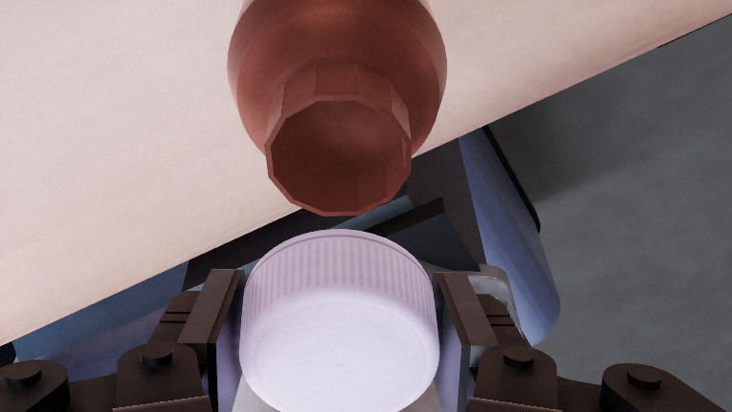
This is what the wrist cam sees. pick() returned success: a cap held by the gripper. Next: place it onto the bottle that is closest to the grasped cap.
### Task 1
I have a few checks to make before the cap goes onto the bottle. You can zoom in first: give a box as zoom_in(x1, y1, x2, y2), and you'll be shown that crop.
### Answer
zoom_in(160, 22, 550, 412)
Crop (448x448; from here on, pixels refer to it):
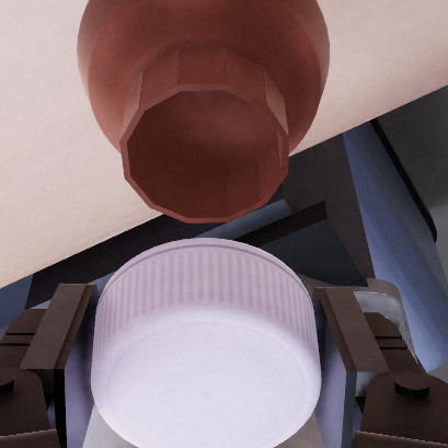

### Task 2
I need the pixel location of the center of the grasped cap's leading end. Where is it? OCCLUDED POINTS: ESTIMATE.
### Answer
[205, 319]

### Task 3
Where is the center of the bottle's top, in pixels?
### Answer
[205, 157]

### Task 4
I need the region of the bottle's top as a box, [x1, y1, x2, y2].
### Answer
[120, 83, 289, 223]

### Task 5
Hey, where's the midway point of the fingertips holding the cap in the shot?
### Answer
[204, 344]

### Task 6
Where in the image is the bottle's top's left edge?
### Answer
[119, 157]

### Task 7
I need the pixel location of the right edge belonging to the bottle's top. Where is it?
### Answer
[290, 158]

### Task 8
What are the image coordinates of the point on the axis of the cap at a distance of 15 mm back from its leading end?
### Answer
[204, 377]

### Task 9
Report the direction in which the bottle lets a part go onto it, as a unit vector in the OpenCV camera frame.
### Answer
[-0.02, -0.62, 0.79]

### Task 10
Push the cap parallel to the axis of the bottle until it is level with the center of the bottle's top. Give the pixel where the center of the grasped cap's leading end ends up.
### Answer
[206, 220]

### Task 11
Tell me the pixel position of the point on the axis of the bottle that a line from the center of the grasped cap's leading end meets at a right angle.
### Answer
[204, 253]

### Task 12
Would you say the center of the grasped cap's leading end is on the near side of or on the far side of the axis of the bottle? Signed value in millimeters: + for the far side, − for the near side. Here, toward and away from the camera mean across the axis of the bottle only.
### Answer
16.7

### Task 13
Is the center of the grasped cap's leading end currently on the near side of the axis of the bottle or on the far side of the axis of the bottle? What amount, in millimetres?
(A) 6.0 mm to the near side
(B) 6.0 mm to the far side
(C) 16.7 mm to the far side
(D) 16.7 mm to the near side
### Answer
C

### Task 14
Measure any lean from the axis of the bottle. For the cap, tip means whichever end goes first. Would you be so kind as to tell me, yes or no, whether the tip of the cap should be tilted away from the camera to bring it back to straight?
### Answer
No
